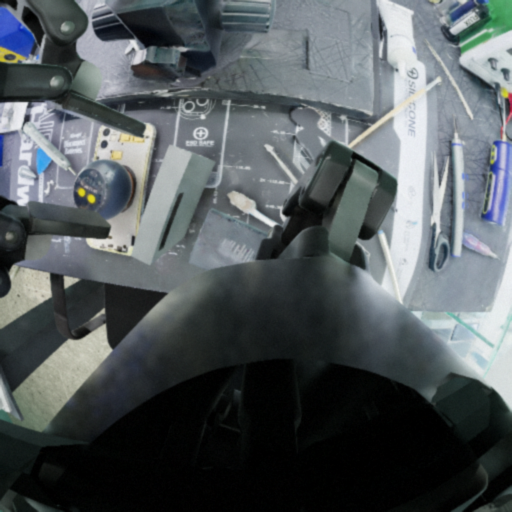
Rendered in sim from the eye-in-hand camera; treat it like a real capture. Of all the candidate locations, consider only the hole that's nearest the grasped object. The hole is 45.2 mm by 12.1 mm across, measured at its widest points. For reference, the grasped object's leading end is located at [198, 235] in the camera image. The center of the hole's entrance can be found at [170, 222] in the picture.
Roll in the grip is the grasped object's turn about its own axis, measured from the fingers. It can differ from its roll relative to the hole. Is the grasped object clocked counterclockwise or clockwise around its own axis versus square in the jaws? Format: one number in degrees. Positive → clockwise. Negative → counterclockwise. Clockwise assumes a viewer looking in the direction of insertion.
-5
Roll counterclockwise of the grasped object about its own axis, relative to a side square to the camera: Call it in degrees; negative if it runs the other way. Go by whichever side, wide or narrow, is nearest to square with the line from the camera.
19
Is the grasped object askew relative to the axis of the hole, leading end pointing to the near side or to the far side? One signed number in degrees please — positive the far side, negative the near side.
-1
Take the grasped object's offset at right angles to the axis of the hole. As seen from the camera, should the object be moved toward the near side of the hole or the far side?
far
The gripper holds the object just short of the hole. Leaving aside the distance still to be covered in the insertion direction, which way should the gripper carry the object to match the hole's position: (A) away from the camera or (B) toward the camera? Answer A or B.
A
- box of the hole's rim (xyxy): [158, 194, 183, 249]
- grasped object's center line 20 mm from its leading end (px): [224, 247]
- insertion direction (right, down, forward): [-0.91, -0.41, -0.11]
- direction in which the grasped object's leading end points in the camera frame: [-0.91, -0.41, -0.12]
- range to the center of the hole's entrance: 20.0 cm
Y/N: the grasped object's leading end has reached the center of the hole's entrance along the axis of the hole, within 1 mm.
no
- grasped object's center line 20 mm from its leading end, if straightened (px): [224, 247]
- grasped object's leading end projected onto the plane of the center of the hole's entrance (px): [164, 219]
